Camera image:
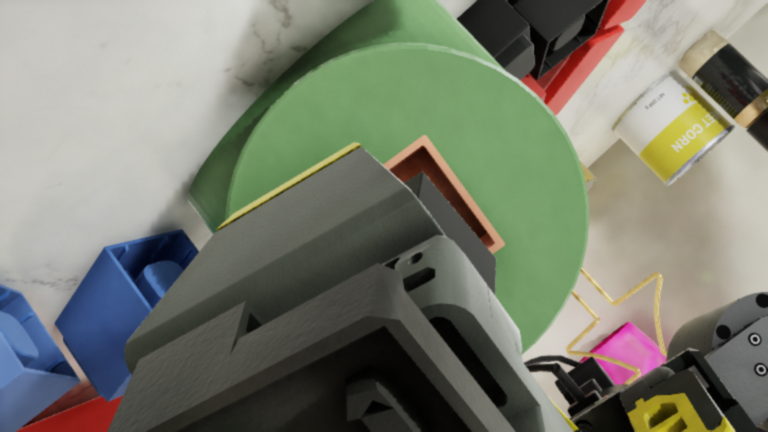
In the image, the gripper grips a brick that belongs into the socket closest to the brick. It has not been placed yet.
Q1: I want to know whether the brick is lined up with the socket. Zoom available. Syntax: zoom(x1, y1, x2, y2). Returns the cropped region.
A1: zoom(310, 10, 640, 340)
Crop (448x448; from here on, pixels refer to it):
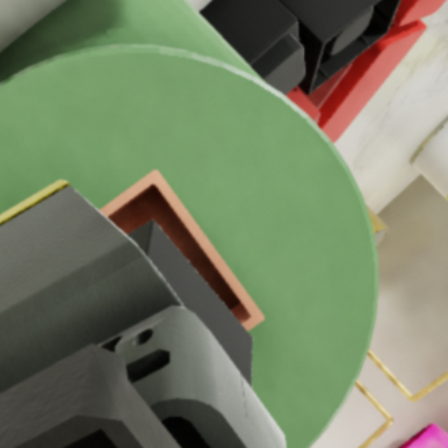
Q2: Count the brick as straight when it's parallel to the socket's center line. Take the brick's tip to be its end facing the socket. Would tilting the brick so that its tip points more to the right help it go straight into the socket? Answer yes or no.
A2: no
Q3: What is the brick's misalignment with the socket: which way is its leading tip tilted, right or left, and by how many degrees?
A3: Right, 15 degrees
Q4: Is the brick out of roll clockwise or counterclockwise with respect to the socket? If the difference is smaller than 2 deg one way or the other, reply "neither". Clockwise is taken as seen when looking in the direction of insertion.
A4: neither
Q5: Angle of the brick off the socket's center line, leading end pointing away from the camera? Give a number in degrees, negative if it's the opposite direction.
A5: -17
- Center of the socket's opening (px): (134, 300)
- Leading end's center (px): (136, 317)
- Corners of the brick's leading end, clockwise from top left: (20, 297), (153, 218), (253, 338), (122, 405)
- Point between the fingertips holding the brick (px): (122, 331)
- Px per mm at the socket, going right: 5.0
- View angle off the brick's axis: 37 deg
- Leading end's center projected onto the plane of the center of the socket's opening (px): (132, 301)
